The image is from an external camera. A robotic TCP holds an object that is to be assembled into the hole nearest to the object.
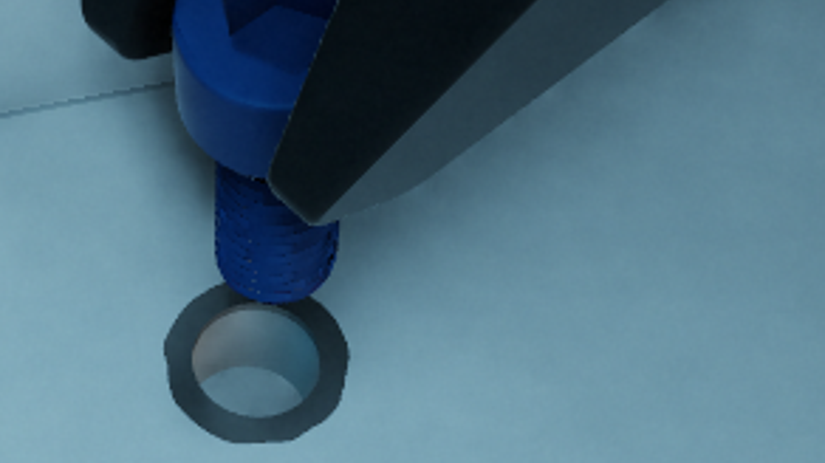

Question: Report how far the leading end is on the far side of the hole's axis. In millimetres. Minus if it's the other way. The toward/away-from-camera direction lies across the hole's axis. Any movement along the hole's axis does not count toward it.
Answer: 6

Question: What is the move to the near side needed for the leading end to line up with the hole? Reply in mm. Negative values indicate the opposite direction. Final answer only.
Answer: 6

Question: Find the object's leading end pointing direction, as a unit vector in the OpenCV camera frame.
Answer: [0.16, 0.41, 0.90]

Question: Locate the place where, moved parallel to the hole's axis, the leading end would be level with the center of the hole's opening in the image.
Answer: (271, 285)

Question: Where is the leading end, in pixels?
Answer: (275, 255)

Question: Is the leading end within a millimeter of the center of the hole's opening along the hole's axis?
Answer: no

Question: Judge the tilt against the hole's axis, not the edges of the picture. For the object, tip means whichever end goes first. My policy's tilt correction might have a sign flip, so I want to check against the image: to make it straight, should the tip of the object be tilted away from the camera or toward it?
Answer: The tip should be tilted toward the camera.

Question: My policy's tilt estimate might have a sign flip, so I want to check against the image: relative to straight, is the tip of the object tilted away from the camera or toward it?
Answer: The tip is tilted away from the camera.

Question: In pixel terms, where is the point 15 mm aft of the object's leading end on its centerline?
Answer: (276, 140)

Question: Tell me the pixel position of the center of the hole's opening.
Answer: (256, 359)

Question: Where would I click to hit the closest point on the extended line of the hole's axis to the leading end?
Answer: (260, 330)
